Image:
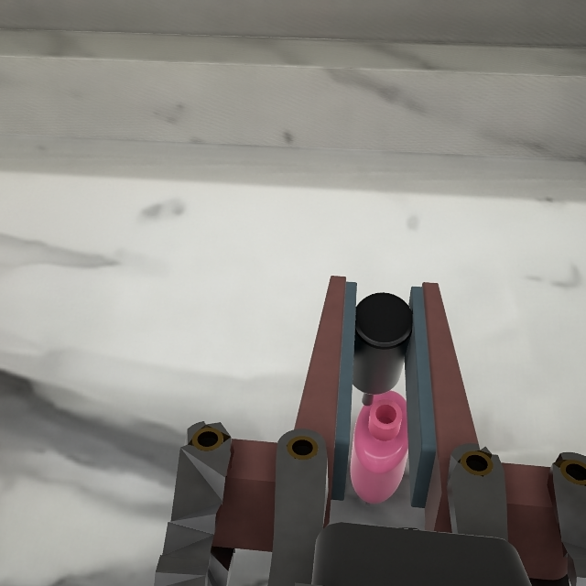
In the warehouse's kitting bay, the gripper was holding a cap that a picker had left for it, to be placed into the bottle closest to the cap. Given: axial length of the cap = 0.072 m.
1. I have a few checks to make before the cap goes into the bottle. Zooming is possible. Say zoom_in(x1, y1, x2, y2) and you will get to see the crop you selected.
zoom_in(330, 340, 430, 440)
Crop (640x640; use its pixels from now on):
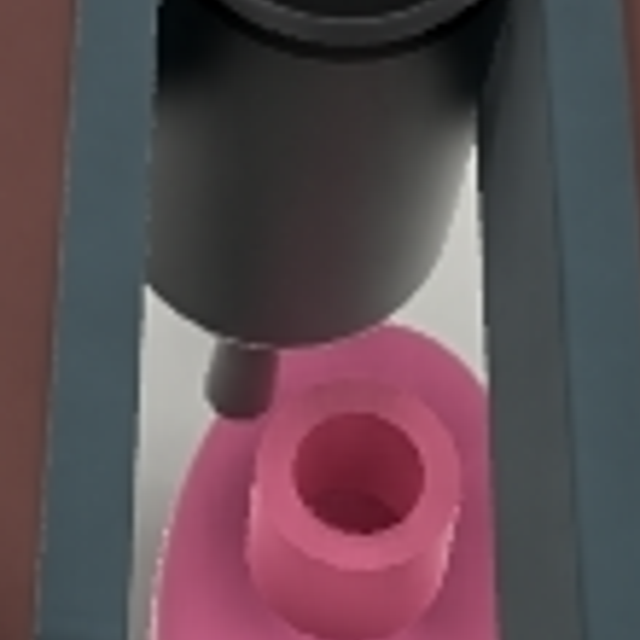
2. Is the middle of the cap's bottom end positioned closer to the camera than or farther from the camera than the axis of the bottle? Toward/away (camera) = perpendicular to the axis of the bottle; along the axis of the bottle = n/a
farther
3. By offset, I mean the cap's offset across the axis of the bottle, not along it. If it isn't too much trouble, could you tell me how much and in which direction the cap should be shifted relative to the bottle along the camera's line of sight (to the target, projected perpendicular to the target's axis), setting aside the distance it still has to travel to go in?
3.5 mm toward the camera
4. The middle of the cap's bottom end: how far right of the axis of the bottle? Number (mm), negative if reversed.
-7.0
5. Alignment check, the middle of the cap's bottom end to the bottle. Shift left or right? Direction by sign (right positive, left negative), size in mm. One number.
+7.0
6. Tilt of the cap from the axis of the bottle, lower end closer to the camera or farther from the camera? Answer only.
farther
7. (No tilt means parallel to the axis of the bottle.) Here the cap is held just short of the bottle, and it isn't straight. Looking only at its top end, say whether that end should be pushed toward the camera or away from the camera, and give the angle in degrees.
Away from the camera, 7°
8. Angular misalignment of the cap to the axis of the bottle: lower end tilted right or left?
left
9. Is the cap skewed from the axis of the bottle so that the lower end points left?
yes
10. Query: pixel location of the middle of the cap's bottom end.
(240, 387)
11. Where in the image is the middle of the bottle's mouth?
(358, 473)
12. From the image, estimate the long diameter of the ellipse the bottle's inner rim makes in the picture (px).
133
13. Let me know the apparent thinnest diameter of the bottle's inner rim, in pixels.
120
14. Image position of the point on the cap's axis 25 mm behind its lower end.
(268, 240)
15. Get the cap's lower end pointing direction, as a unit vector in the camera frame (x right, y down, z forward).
[0.04, 0.43, 0.90]
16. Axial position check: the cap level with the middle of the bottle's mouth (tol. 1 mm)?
yes
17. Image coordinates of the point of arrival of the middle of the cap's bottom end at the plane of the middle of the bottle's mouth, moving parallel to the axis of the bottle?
(239, 394)
